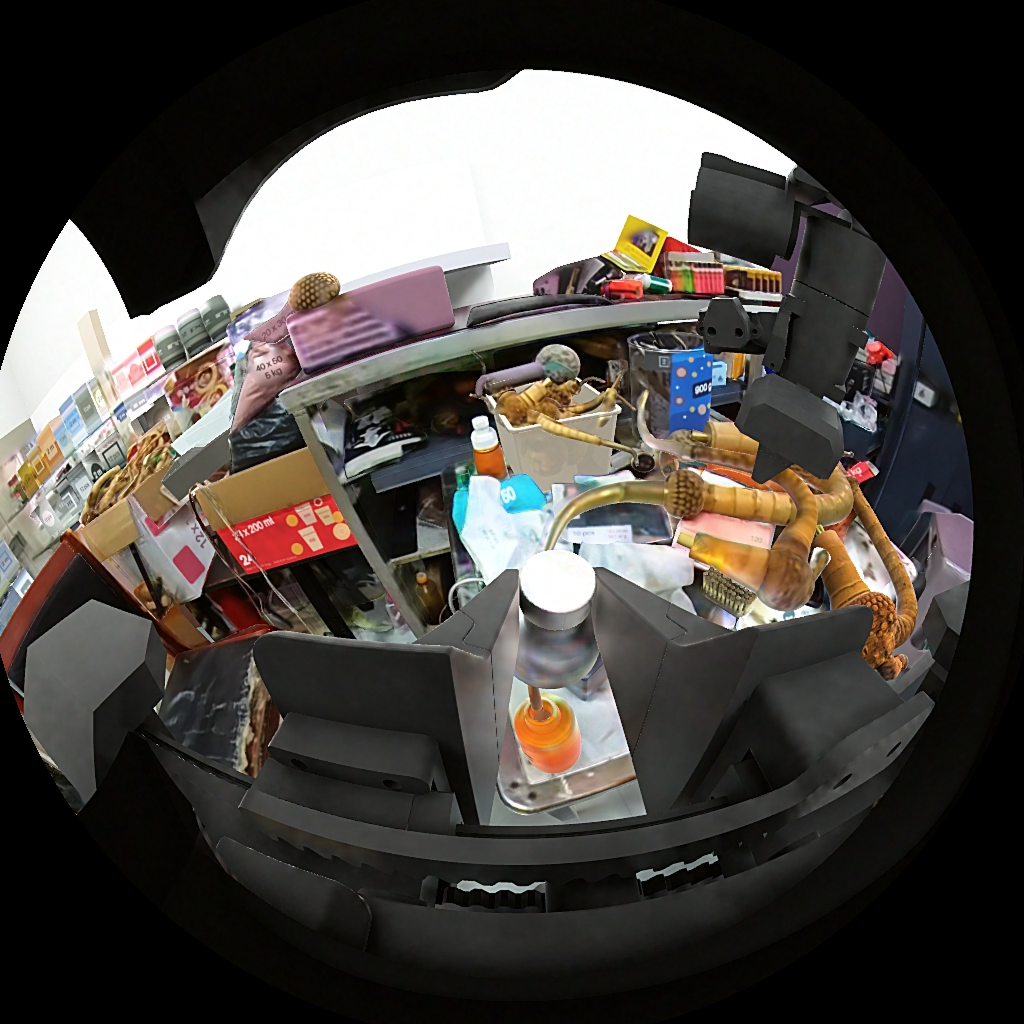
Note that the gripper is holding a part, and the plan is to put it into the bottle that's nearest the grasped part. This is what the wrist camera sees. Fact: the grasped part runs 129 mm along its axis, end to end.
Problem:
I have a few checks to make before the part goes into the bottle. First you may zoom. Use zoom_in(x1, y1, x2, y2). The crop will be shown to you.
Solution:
zoom_in(500, 640, 600, 740)
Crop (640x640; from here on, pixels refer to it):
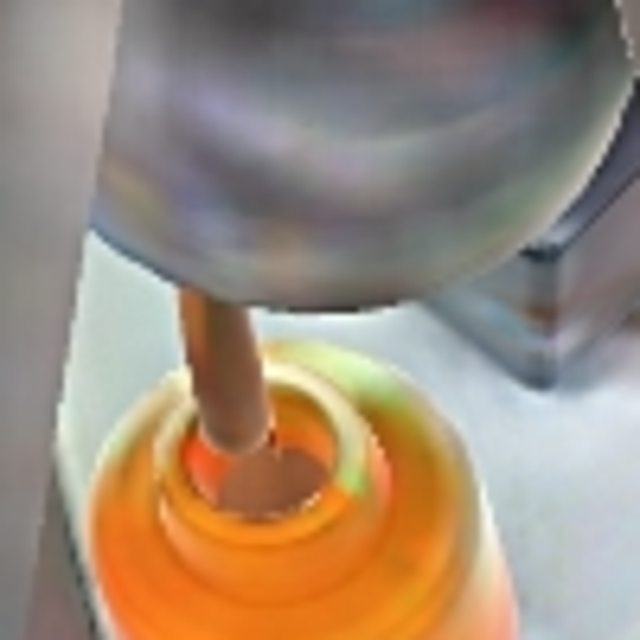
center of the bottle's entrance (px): (260, 448)
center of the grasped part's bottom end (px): (235, 424)
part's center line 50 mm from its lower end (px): (261, 234)
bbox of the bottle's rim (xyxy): [185, 382, 336, 517]
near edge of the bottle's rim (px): (283, 514)
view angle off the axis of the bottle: 22°
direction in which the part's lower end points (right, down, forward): [0.02, 0.73, 0.68]
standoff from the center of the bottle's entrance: 14.5 mm
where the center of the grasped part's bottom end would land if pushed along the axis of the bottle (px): (253, 476)
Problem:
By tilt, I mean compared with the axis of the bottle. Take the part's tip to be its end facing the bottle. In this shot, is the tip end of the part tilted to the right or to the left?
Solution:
It's tilted to the left.
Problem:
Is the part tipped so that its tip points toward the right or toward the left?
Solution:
Its tip points toward the left.
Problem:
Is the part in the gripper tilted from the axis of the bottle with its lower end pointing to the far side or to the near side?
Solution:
far side
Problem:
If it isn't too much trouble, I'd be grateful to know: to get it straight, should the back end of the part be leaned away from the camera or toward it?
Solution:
Away
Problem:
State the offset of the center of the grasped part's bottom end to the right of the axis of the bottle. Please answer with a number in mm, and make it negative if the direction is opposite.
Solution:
-1.5
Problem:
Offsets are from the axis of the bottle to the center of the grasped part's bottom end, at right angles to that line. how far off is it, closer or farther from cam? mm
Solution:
closer, 2.6 mm
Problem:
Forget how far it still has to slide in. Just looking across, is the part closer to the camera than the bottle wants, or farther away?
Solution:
closer
